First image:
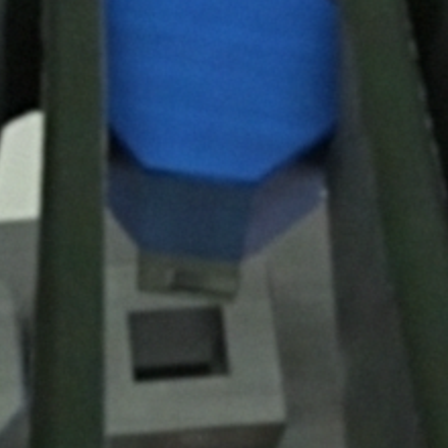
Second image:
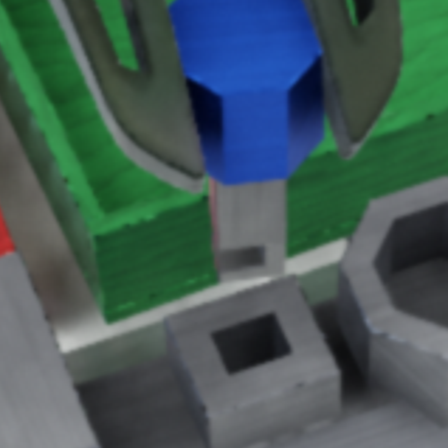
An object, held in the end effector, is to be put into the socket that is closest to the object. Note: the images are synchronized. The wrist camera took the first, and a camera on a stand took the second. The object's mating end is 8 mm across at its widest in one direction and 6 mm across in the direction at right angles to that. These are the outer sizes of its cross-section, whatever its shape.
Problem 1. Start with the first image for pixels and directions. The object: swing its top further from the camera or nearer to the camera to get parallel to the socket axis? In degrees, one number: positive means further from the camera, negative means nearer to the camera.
+1
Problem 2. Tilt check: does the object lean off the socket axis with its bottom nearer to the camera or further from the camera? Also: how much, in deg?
1° further
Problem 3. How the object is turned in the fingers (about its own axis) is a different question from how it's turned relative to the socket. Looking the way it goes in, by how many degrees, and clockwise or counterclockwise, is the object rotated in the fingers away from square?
It's rotated 7° clockwise away from square.
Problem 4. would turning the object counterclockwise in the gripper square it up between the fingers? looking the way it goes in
yes
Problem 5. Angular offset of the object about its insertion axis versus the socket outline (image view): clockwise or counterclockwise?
clockwise
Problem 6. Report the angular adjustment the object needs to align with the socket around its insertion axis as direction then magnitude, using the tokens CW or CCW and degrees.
CCW 13
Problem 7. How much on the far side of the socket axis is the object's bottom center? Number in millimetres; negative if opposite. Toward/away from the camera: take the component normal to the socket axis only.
+0.7
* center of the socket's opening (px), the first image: [177, 343]
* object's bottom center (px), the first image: [190, 263]
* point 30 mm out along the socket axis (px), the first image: [195, 234]
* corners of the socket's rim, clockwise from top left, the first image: [125, 311], [222, 303], [231, 376], [132, 384]
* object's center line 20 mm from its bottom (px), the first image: [200, 178]
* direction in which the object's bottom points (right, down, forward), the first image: [0.05, 0.38, 0.93]
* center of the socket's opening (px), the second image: [251, 343]
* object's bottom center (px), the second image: [248, 259]
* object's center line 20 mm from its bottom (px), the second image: [246, 158]
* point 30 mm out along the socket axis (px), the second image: [246, 210]
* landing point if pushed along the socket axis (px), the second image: [252, 348]
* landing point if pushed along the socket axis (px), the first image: [179, 335]
